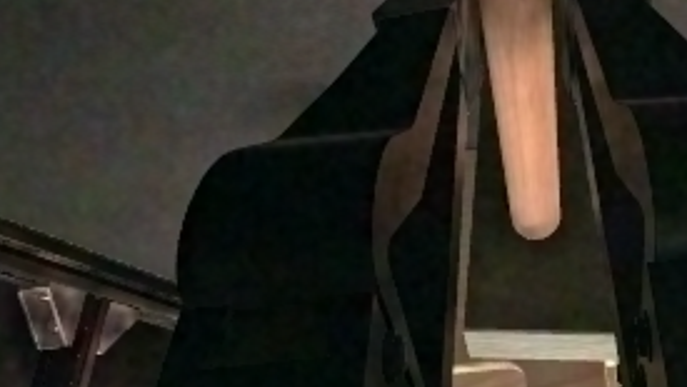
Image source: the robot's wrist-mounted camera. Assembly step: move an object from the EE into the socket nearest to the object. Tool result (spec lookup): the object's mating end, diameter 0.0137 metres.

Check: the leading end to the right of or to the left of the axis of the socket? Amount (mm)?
Right, 1.9 mm

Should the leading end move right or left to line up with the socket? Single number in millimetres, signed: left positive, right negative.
+1.9

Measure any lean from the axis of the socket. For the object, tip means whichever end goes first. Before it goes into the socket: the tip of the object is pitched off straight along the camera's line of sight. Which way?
Toward the lens

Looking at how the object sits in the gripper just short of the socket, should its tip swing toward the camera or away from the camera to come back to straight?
Its tip should swing 6° away from the camera.

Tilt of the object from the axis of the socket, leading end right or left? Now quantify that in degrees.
Right, 4°

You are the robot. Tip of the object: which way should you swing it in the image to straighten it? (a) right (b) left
b

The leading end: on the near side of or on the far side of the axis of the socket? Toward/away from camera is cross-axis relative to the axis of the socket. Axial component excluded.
Near side
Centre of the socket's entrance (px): (531, 191)
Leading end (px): (536, 217)
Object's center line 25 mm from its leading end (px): (531, 175)
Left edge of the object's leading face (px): (512, 216)
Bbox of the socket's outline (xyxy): [500, 162, 561, 221]
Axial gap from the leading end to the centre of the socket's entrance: 3.0 mm
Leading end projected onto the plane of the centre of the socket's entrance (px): (535, 221)
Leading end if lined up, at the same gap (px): (531, 187)
